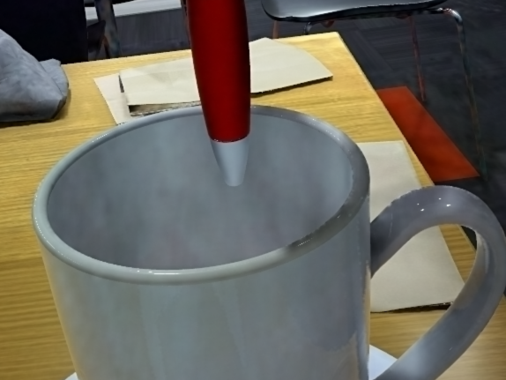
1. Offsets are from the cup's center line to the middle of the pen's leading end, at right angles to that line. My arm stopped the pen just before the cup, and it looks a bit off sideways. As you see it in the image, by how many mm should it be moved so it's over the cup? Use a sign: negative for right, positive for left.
+9.4 mm
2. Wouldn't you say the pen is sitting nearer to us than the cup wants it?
Yes
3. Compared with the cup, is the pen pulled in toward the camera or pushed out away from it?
Pulled in
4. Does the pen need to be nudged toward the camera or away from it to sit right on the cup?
Away from it
